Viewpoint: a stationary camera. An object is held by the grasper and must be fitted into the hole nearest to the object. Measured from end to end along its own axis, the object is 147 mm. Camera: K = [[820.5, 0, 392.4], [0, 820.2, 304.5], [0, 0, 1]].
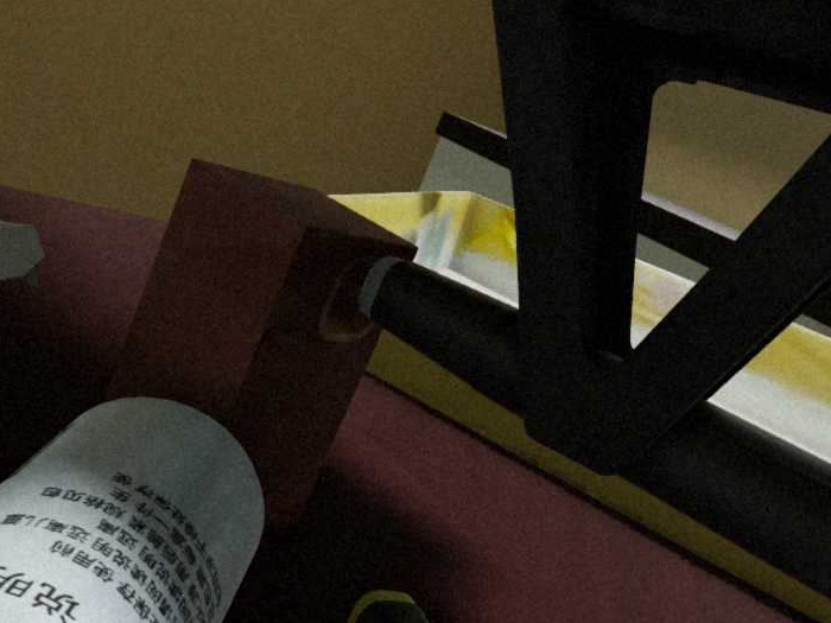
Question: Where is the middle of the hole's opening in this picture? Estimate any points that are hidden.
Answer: (358, 299)
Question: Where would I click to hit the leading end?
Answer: (379, 283)
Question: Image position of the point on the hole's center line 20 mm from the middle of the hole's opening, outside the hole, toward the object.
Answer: (442, 353)
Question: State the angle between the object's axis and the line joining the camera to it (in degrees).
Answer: 61°
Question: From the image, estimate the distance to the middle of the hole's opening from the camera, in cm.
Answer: 14.7 cm
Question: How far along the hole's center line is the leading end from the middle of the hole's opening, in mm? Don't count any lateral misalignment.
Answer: 3.0 mm
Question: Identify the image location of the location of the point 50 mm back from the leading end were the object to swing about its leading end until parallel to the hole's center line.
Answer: (627, 437)
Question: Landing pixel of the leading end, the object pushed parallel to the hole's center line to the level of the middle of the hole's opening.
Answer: (367, 276)
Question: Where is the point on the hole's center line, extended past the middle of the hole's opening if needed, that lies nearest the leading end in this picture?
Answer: (370, 307)
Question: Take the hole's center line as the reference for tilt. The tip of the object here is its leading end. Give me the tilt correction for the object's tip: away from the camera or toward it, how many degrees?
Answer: Away from the camera, 5°
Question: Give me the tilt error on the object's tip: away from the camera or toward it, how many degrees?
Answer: Toward the camera, 5°
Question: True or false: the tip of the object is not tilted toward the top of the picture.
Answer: True
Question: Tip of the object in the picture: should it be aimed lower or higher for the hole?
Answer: higher
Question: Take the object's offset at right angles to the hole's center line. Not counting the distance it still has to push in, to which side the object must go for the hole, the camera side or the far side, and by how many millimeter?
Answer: To the far side, 1.6 mm.
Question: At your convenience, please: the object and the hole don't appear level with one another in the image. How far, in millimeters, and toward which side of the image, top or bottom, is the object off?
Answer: Toward the top, 4.3 mm
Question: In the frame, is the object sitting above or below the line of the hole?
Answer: Above
